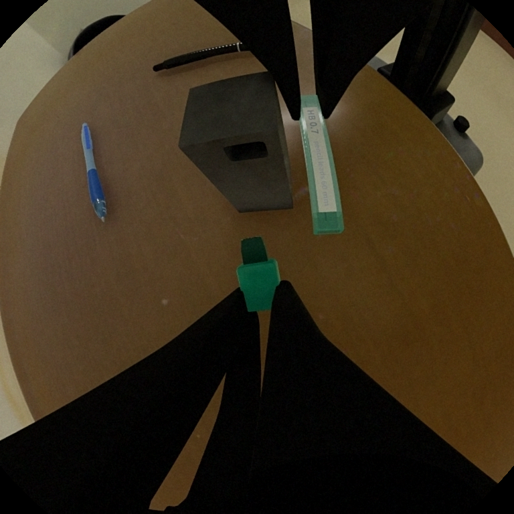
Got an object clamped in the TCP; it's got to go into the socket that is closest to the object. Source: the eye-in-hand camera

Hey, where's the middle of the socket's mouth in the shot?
(246, 151)

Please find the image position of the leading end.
(251, 237)

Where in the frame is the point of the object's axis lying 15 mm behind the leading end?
(262, 292)

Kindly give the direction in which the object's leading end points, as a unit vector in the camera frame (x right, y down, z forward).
[-0.19, -0.97, -0.15]

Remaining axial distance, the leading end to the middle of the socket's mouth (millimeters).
28.6 mm

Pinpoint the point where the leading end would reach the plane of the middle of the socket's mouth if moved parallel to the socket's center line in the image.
(250, 146)

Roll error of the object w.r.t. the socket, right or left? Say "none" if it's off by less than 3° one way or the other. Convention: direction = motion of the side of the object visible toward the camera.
none

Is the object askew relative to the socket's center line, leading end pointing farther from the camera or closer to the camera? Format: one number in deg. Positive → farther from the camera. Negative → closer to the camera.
-16

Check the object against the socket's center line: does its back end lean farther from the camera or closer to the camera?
Farther

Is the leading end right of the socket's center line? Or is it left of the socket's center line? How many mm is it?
Right, 1.4 mm

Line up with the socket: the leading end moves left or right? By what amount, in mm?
Left, 1.4 mm

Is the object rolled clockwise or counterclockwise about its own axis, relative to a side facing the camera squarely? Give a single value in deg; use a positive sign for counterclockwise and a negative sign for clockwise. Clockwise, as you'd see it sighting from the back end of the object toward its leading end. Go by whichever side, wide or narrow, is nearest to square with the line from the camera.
12

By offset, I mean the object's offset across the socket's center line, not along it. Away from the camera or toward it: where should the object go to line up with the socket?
Away from it

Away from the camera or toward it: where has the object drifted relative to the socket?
Toward it

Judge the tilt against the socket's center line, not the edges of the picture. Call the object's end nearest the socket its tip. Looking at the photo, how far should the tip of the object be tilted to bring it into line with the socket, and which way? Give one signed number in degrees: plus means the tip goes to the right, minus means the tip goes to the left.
11°

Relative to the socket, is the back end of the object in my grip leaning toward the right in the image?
Yes
